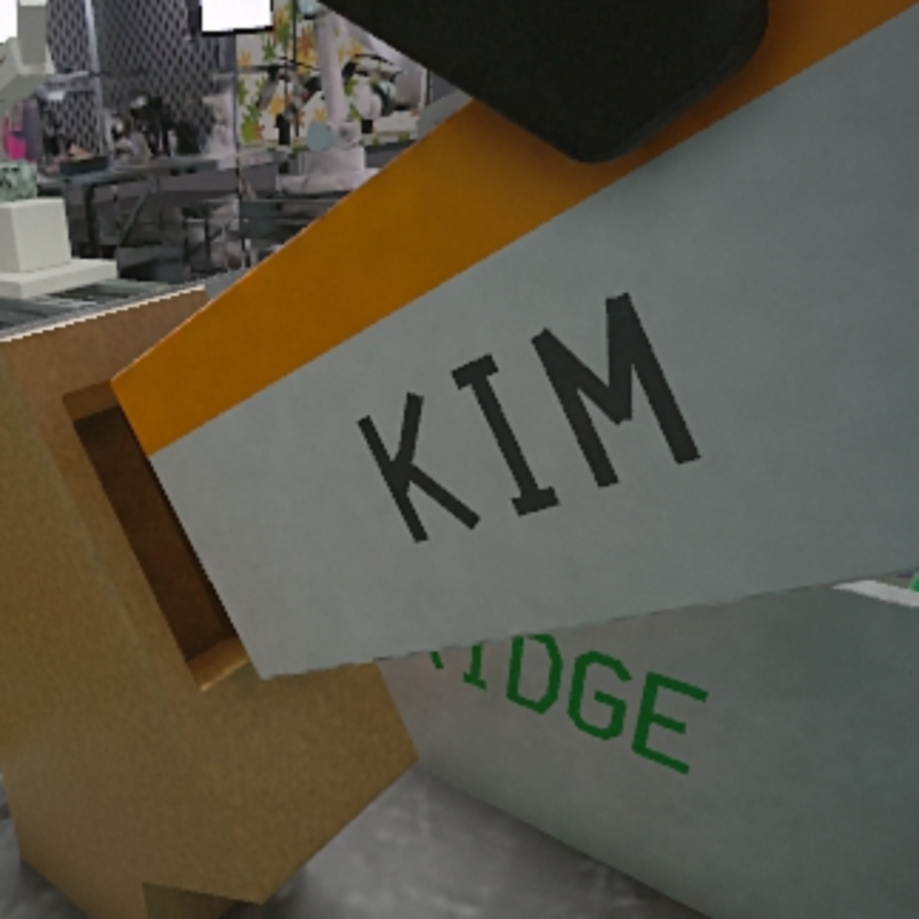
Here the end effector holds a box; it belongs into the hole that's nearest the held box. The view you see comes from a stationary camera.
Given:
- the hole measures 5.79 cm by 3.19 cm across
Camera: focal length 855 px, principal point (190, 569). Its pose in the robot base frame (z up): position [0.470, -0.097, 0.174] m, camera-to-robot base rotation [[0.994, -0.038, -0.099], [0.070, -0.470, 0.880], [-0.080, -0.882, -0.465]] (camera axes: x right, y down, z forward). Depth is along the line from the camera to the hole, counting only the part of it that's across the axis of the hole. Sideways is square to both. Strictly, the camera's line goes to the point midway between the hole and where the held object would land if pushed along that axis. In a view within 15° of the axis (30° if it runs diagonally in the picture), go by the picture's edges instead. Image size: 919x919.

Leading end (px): (242, 501)
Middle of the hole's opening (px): (195, 515)
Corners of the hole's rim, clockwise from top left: (59, 395), (190, 352), (312, 618), (200, 693)
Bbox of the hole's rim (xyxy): [59, 352, 312, 693]
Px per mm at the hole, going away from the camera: 4.2
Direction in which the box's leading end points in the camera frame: [-0.57, 0.21, 0.80]
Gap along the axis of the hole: 12.3 mm
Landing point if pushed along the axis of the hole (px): (203, 518)
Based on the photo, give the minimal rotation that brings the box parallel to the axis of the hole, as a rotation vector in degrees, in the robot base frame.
[0, 0, -1]
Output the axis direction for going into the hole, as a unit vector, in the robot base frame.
[-0.64, 0.58, -0.51]
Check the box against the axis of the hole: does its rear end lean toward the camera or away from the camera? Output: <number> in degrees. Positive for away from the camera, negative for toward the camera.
1
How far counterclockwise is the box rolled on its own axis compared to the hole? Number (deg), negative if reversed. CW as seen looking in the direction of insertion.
2
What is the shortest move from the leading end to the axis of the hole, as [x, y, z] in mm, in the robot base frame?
[-1.4, -0.7, 1.1]
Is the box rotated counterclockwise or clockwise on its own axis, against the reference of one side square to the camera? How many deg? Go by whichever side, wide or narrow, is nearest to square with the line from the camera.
Counterclockwise, 4°
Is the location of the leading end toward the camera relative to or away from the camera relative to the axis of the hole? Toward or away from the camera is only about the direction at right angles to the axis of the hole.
Away
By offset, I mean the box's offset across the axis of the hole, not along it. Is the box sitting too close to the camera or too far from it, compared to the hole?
Too far
